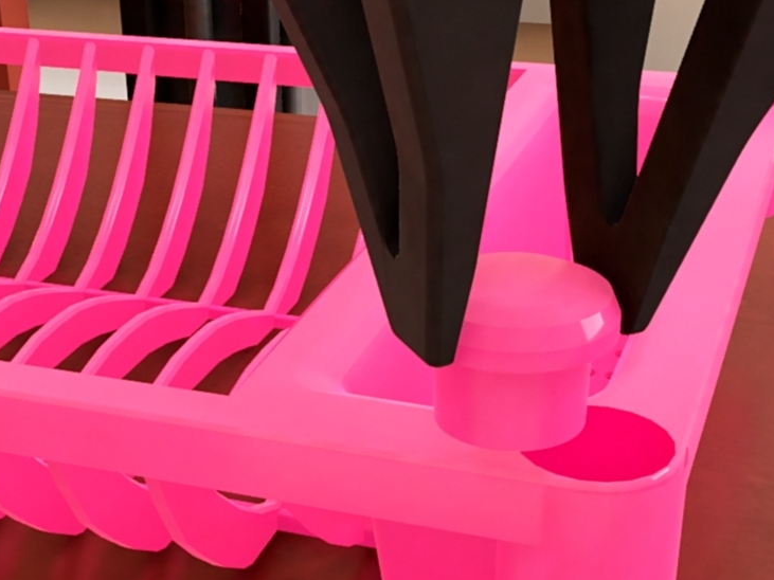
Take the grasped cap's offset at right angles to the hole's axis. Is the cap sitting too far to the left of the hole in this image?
Yes

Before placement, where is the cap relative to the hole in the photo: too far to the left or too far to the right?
It's too far to the left.

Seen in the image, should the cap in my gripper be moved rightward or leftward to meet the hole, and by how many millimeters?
Rightward, 12.8 mm

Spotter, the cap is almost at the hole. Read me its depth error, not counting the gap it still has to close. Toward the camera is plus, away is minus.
+9.4 mm
